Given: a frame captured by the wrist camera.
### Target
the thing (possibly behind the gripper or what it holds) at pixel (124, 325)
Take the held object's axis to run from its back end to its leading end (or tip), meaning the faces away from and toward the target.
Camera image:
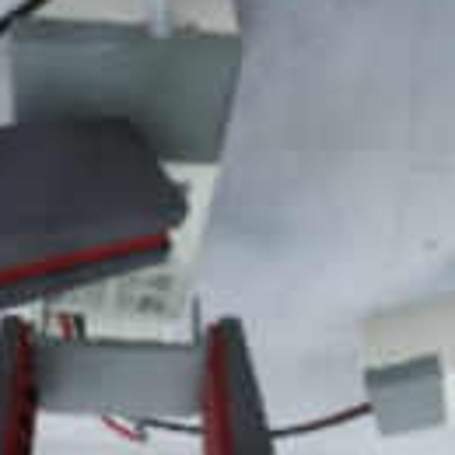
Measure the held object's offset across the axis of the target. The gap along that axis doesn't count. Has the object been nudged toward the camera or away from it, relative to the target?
Toward it
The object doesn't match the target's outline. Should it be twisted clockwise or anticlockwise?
clockwise
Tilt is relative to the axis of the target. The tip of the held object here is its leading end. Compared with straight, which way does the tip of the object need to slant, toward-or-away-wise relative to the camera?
Toward the camera
